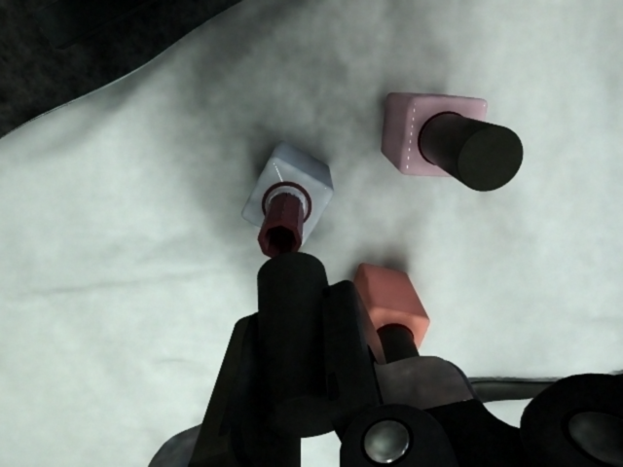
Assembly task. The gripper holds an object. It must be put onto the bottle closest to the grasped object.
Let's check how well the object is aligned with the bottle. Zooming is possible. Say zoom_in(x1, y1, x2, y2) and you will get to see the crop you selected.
zoom_in(140, 157, 450, 467)
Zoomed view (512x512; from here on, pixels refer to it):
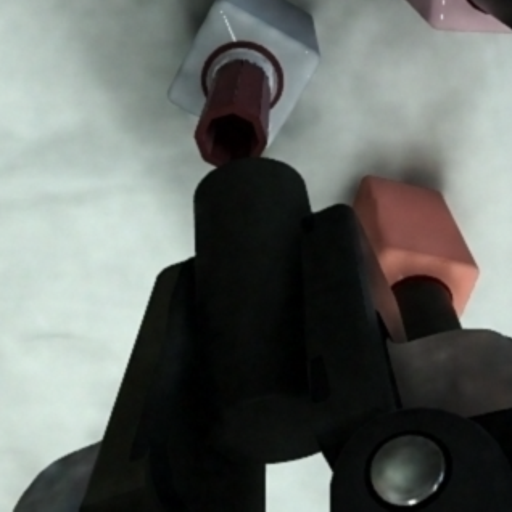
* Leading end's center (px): (250, 197)
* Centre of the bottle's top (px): (230, 139)
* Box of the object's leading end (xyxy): [193, 155, 306, 233]
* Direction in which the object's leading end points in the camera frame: [-0.13, -0.64, 0.75]
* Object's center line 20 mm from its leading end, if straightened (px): (242, 278)
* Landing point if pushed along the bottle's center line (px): (255, 150)
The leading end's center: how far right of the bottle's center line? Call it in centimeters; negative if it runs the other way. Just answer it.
+0.45
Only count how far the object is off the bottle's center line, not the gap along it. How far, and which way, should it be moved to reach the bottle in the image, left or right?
4.5 mm left
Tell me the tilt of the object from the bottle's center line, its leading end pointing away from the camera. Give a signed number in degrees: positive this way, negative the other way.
-17
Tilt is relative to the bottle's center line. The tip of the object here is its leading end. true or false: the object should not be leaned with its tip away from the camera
false
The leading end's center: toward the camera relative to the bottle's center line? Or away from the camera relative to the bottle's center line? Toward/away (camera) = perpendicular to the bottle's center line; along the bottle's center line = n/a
Away
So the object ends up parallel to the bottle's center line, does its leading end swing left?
No
